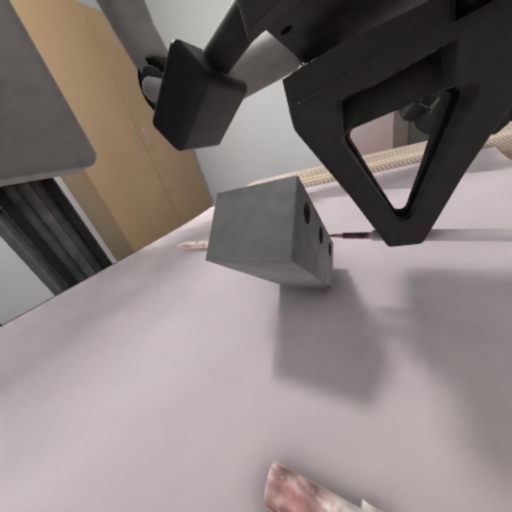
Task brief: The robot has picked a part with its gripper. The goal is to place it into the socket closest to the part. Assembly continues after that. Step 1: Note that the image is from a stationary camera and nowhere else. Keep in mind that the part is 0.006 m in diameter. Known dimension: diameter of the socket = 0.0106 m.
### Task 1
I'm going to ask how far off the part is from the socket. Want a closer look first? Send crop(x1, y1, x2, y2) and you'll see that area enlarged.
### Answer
crop(300, 180, 400, 280)
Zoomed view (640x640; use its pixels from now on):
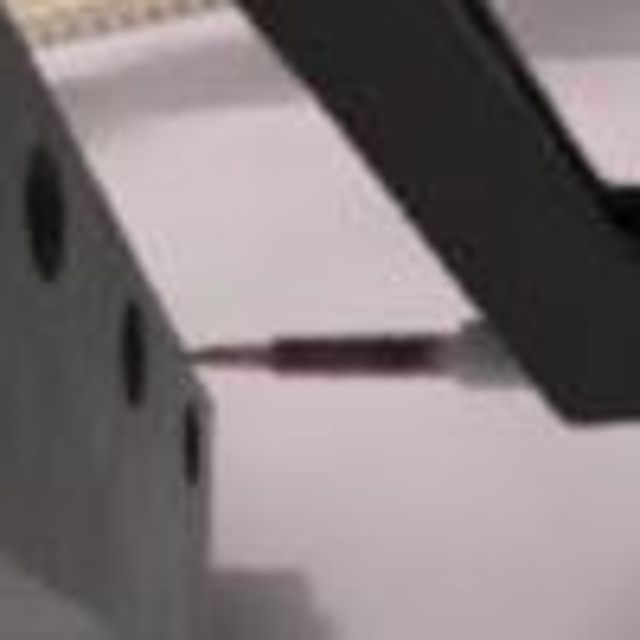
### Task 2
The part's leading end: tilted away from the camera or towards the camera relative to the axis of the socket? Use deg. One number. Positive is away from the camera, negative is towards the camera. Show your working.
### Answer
If it were straight, the part would be seen about 80° from end-on
It's seen about 81° from end-on
Its back end leans 81 - 80 = 1° away from the camera, so its leading end points towards the camera
=> -1
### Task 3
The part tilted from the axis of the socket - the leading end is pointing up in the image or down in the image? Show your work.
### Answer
Leading end at [180, 356]
20 mm back along its center line: [424, 355]
If it were straight, that would be at [424, 341]
The difference has a component of 13.7 px down in the image
At about 11.61 px/mm, that's 13.7 / 11.61 = 1.2 mm
Its back end leans asin(1.2 / 20) = 3° that way, so its leading end points up in the image
=> up
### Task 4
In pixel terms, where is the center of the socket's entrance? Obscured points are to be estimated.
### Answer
[134, 354]
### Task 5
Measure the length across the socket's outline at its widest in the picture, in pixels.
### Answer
112
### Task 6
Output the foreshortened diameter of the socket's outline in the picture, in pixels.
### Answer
24
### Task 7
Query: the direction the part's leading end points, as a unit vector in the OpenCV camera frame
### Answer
[-0.87, -0.05, 0.49]
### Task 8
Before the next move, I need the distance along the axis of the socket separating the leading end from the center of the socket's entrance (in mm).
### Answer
3.8
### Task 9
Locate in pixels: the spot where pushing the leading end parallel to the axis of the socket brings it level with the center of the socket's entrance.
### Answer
[139, 358]
